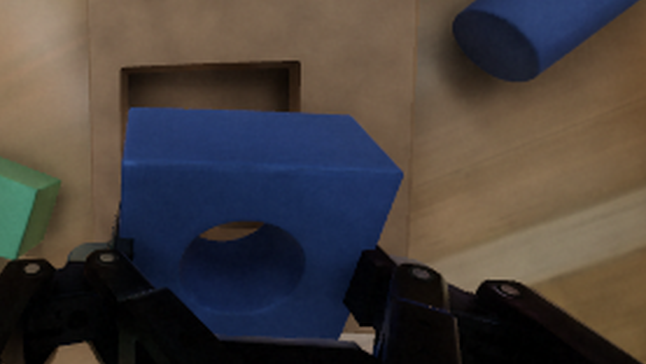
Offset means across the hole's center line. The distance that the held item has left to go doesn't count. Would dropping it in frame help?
No

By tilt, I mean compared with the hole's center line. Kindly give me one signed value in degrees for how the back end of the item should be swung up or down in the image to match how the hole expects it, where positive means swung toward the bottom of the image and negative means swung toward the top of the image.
-25.8°

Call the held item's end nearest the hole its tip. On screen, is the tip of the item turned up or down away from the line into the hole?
up

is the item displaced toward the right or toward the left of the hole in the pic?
toward the right

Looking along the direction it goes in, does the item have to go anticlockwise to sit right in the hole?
Yes

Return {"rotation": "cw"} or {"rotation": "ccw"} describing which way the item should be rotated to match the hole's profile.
{"rotation": "ccw"}

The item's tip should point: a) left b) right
b
